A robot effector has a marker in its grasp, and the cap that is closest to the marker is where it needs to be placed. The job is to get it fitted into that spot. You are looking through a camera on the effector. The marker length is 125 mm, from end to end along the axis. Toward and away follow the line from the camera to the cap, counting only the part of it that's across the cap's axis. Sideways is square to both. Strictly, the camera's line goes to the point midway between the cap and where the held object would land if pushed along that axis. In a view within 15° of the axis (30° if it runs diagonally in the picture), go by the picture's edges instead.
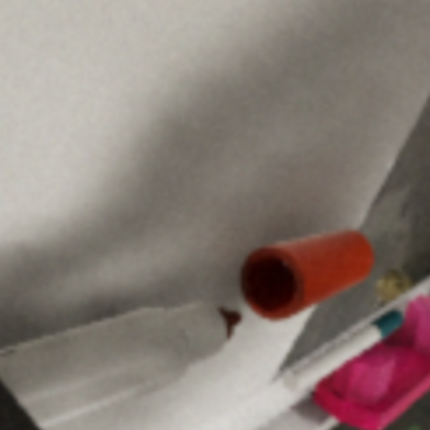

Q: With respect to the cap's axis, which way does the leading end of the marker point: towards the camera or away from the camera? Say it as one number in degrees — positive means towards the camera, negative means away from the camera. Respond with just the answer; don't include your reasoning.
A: 1
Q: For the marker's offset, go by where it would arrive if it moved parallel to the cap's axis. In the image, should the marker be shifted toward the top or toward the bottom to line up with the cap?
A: Toward the top
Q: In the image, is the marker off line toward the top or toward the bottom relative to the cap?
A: Toward the bottom
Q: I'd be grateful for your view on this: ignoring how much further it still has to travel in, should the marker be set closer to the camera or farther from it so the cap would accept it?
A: closer
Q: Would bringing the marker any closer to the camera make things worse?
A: No
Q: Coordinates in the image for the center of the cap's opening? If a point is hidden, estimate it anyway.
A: [270, 284]
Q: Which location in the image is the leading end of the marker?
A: [240, 315]
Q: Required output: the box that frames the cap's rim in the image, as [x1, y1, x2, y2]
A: [247, 256, 294, 311]
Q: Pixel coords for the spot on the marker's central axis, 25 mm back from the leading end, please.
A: [163, 344]
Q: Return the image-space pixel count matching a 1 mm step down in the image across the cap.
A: 4.7
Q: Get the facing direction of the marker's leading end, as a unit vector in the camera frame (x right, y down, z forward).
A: [0.59, 0.04, 0.80]
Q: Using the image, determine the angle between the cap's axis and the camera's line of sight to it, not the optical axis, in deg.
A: 35
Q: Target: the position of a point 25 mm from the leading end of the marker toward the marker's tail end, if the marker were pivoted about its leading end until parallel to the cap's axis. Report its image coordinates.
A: [164, 342]
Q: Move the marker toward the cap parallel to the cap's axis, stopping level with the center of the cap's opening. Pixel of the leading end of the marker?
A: [262, 307]
